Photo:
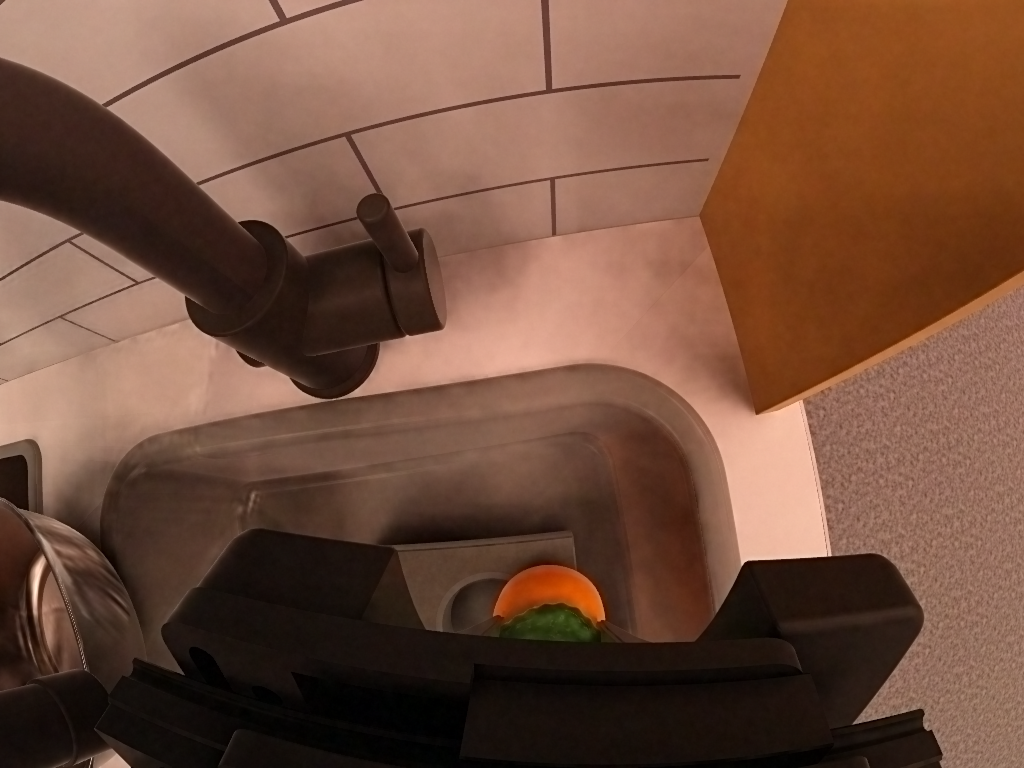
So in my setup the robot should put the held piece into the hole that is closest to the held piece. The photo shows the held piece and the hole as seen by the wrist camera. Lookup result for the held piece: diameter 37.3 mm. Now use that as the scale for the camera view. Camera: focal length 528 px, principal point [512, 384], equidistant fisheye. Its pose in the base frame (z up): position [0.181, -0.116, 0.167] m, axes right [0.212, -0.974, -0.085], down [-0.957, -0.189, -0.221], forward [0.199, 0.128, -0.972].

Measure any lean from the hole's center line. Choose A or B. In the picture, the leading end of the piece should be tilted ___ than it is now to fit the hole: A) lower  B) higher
A

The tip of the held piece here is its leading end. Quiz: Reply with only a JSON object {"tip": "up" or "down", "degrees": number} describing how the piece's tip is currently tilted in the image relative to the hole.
{"tip": "up", "degrees": 6}

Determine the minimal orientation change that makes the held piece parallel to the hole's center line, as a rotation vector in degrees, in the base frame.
[-1, 6, 0]

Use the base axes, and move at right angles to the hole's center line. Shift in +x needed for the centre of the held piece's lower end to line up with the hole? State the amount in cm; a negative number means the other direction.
-1.17

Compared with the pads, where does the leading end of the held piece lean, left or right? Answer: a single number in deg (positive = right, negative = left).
+1

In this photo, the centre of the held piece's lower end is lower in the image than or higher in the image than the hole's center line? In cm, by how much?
Higher, 0.74 cm

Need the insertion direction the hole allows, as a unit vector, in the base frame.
[0.00, 0.00, -1.00]
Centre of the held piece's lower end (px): [549, 613]
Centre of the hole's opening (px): [492, 628]
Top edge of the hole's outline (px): [492, 578]
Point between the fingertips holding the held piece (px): [546, 629]
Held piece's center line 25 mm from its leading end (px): [547, 638]
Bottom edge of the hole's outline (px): [493, 675]
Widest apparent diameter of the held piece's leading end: 105 px
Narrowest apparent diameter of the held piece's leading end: 96 px
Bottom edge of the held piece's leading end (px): [549, 660]
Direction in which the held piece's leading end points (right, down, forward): [0.09, 0.12, 0.99]
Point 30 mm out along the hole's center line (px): [481, 649]
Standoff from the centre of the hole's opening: 0.70 cm
